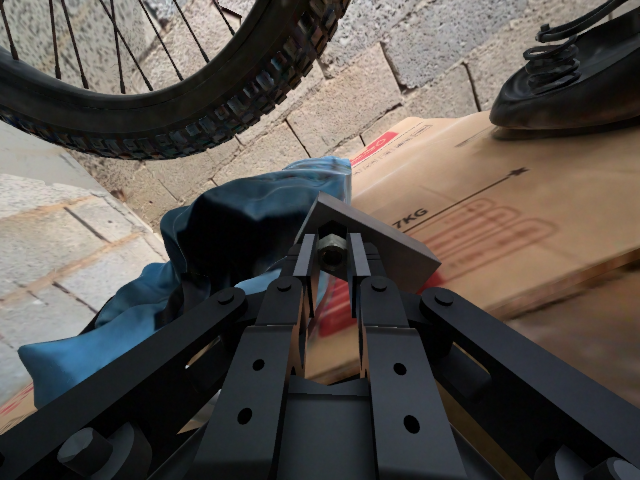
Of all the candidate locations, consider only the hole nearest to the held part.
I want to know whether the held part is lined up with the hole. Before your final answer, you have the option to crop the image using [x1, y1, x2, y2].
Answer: [290, 190, 390, 290]
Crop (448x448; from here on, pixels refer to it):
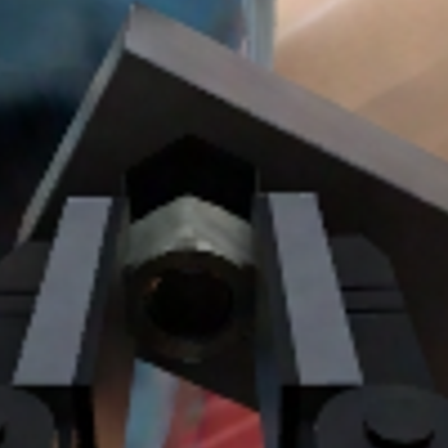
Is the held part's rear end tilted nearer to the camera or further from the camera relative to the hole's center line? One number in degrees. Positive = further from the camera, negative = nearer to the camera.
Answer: 4
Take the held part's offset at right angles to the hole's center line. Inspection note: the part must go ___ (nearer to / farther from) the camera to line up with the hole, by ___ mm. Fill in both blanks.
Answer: Nearer to, 2 mm
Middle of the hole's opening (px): (190, 206)
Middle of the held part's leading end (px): (189, 254)
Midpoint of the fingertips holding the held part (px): (192, 297)
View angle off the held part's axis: 31°
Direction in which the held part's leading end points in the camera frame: [0.05, -0.48, 0.87]
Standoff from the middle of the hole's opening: 10 mm
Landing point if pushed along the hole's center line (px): (188, 220)
